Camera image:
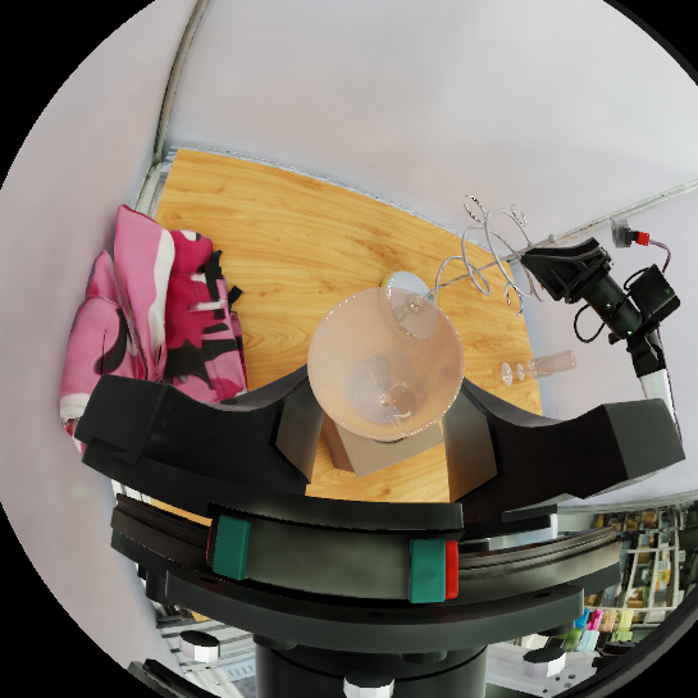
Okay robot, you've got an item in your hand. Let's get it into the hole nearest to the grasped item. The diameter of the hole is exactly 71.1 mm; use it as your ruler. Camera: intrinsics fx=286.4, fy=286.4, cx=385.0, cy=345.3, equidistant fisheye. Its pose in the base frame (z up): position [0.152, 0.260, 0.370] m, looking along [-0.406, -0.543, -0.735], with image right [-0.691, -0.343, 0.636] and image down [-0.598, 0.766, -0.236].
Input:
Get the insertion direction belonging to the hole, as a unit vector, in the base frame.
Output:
[-0.56, -0.29, -0.77]
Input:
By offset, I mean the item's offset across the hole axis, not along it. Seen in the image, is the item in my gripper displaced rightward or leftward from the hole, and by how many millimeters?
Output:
Leftward, 2 mm
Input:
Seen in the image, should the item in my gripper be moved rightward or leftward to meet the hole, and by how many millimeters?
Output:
Rightward, 2 mm
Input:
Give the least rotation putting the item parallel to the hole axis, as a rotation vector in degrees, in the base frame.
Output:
[0, 0, 0]
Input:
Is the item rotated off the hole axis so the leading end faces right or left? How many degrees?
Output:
0°
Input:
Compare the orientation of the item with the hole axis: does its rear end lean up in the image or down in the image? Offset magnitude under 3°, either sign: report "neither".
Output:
neither
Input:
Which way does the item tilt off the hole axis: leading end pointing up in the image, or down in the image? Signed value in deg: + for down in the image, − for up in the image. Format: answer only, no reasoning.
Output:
0
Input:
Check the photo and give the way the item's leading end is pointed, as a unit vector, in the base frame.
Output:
[-0.57, -0.29, -0.77]
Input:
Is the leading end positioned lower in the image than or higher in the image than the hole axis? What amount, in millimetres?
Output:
higher, 3 mm
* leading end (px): (386, 408)
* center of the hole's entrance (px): (387, 412)
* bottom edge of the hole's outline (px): (387, 443)
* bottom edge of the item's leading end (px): (386, 441)
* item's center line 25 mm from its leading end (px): (385, 406)
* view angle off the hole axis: 4°
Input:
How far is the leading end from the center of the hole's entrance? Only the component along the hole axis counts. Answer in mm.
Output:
Can't tell exactly from nearly end-on: roughly 0 to 32 mm. A look from the side would help.
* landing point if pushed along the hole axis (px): (385, 410)
